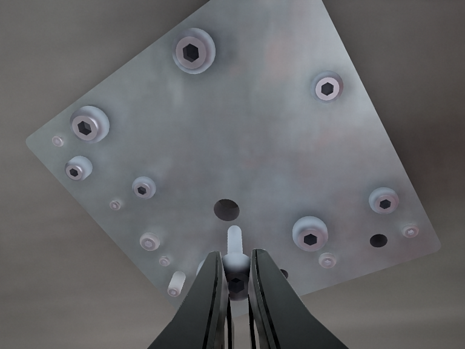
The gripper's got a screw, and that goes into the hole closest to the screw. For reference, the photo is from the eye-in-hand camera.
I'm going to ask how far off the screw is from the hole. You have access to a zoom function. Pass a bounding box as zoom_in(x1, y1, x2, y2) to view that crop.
zoom_in(160, 140, 310, 290)
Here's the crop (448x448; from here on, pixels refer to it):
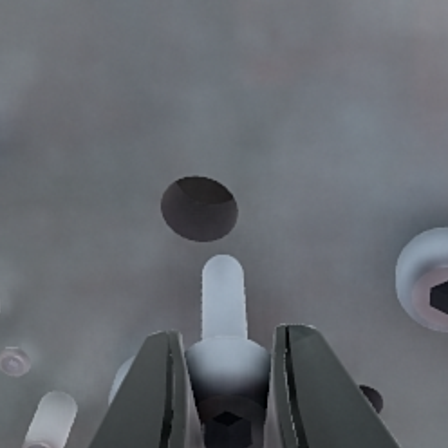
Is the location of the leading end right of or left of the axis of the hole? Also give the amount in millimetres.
4.7 mm right
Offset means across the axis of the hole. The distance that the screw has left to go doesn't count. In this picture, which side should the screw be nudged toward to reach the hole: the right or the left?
It should be nudged toward the left.
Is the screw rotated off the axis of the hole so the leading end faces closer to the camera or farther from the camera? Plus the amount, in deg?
11 deg farther
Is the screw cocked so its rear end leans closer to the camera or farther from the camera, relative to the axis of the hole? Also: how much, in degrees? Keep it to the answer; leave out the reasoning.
11 deg closer
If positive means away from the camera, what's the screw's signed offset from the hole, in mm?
+1.9 mm
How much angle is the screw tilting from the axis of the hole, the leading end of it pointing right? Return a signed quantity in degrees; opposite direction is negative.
-7
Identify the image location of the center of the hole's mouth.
[199, 209]
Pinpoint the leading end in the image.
[222, 270]
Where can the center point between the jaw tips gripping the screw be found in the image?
[226, 385]
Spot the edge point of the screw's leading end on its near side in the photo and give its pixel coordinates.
[227, 252]
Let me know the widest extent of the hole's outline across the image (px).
79
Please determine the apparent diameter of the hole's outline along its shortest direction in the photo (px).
65
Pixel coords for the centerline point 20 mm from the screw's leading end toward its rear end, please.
[225, 364]
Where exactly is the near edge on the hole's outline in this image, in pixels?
[207, 177]
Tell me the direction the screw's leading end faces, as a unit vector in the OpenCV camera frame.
[-0.01, -0.32, 0.95]
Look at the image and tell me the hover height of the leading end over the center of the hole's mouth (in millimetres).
8.5
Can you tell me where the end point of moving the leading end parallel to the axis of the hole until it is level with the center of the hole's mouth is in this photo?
[232, 230]
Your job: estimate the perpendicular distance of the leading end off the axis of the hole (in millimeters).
5.1
